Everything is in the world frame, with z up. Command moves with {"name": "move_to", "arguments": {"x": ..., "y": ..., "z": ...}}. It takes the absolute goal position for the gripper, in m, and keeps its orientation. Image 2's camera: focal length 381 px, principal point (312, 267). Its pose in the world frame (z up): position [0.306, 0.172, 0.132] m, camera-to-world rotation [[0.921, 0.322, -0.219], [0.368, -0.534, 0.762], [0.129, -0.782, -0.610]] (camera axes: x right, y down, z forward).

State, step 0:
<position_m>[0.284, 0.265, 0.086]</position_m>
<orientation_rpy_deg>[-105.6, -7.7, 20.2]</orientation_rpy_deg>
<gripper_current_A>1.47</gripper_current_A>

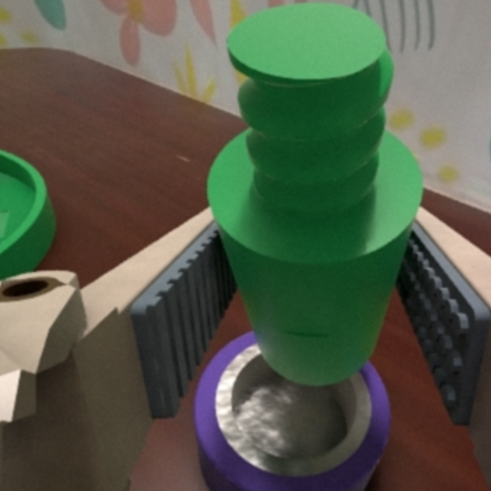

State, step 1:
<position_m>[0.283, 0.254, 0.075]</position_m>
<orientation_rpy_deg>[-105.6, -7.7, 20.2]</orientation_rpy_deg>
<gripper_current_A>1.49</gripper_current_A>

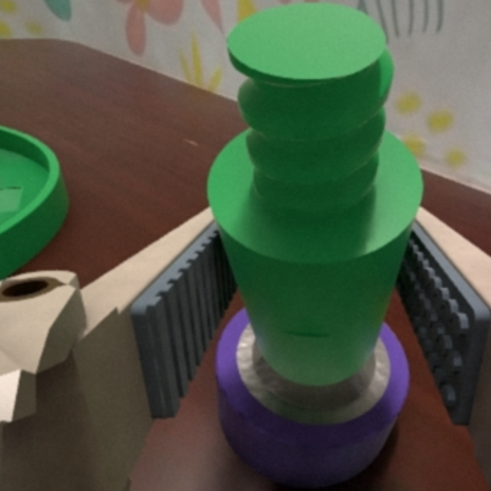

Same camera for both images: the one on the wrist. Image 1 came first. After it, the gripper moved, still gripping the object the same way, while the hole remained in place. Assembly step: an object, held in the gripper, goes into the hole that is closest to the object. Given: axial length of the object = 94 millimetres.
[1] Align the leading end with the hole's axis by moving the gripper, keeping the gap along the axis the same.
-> {"name": "move_to", "arguments": {"x": 0.285, "y": 0.251, "z": 0.075}}
